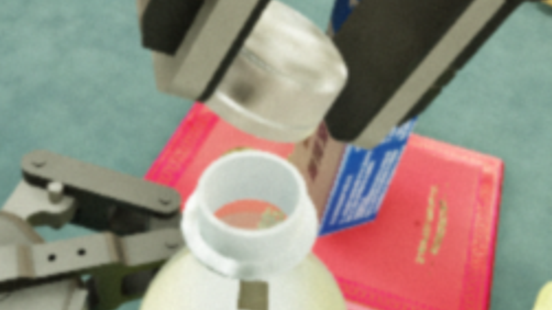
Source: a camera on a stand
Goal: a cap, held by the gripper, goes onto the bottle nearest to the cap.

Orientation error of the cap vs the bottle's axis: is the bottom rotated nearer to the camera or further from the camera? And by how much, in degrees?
Nearer, 9°
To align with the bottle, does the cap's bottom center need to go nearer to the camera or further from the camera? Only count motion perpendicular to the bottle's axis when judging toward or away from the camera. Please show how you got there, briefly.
Bottom at x=250, y=87, bottle at x=252, y=190
Gap along the axis ≈ 35.1 mm
Pushed straight on, it lands at x=243, y=206
Its miss has a component of 16.6 px nearer to the camera
Scale that way ≈ 3.54 px/mm
Offset = 16.6 / 3.54 = 4.7 mm
Answer: Further
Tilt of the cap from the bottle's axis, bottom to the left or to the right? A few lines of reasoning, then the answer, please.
Bottom at x=250, y=87
10 mm back along its center line: x=277, y=45
If it were straight, that would be at x=252, y=44
The difference has a component of 24.5 px to the right
At about 5.81 px/mm, that's 24.5 / 5.81 = 4.2 mm
Its top leans asin(4.2 / 10) = 25° that way, so its bottom points to the left
Answer: Left
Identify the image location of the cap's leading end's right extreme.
x=315, y=118
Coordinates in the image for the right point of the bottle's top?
x=307, y=193
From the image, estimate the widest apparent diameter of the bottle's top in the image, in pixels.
110 px
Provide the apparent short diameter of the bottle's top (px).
86 px
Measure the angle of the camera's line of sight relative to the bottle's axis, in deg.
39°
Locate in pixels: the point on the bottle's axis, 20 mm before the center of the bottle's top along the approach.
x=256, y=128
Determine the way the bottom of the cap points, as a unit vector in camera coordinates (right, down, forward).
[-0.52, 0.70, 0.49]
